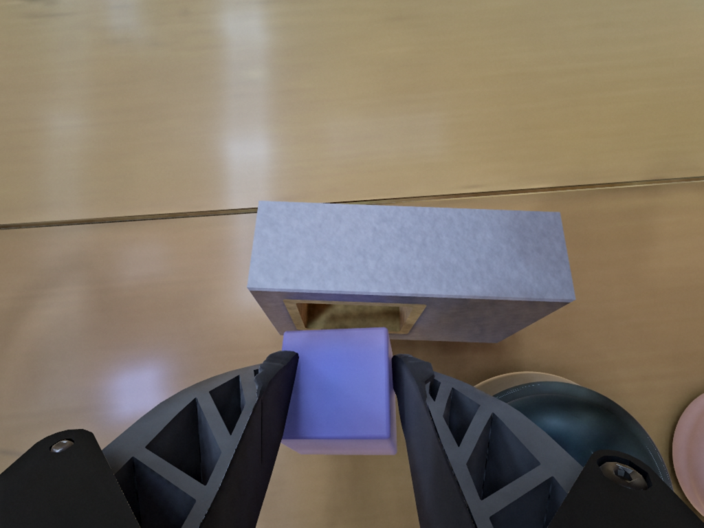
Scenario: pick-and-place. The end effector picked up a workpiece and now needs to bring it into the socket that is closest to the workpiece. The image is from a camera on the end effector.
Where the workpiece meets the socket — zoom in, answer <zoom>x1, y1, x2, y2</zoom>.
<zoom>250, 270, 470, 490</zoom>
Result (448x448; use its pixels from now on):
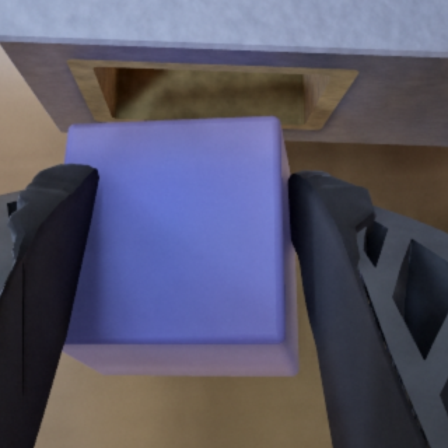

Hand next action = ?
Tilt the workpiece's rear end 10.6° away from the camera, pivoting on its leading end. Roll it 9.9° clockwise, as seen from its rear end. Move the workpiece 3 mm right and 5 mm toward the camera. Then push it straight in.

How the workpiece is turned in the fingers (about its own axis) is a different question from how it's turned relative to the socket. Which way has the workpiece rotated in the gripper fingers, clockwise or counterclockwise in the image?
Counterclockwise

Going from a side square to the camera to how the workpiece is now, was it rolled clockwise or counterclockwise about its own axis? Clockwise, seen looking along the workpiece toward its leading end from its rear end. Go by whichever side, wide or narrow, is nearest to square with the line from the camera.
counterclockwise

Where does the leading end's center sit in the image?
[188, 155]

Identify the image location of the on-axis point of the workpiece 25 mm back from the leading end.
[182, 331]

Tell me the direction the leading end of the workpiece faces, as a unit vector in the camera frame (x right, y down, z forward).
[0.02, -0.84, 0.54]

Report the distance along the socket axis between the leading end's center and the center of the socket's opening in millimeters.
7 mm

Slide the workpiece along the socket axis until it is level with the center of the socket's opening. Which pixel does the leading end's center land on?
[190, 107]

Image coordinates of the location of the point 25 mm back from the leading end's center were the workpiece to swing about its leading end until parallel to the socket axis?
[181, 334]

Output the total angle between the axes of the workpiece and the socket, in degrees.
10.6°
